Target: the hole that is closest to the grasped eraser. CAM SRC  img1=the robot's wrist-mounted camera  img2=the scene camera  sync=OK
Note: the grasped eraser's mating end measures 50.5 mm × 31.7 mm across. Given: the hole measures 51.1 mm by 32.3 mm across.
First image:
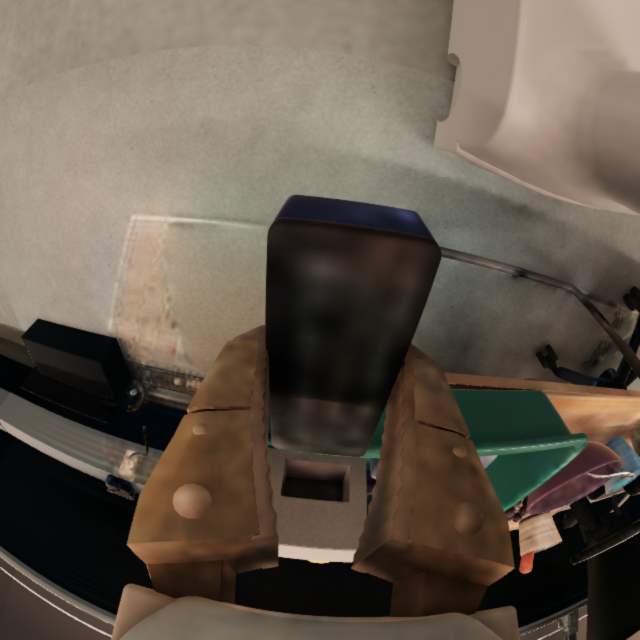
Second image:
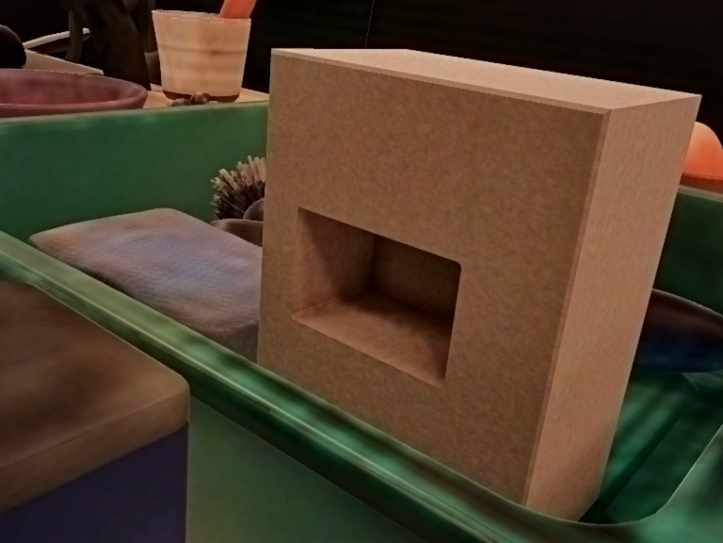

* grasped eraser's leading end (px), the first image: (319, 430)
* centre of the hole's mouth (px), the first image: (316, 480)
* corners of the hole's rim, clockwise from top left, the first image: (285, 458), (350, 465), (349, 502), (280, 495)
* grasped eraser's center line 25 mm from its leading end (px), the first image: (324, 404)
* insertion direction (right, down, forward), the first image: [-0.10, 0.79, 0.61]
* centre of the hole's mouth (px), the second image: (366, 293)
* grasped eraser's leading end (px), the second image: (105, 407)
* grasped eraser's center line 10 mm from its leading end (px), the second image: (48, 429)
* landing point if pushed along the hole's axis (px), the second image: (381, 295)
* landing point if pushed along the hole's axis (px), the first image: (310, 481)
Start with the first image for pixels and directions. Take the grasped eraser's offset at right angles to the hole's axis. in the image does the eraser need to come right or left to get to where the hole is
right
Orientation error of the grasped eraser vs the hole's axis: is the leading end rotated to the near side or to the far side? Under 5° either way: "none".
none
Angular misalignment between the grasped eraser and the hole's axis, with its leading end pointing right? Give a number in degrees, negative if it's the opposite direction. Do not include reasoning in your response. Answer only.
0
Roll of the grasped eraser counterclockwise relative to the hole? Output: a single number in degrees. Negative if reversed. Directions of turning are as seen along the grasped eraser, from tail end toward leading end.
0
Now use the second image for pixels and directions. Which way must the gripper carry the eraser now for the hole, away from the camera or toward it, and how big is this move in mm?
Away from the camera, 4 mm.
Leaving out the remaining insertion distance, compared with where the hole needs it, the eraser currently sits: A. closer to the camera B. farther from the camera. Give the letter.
A
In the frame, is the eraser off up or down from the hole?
down
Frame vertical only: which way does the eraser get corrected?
Toward the top
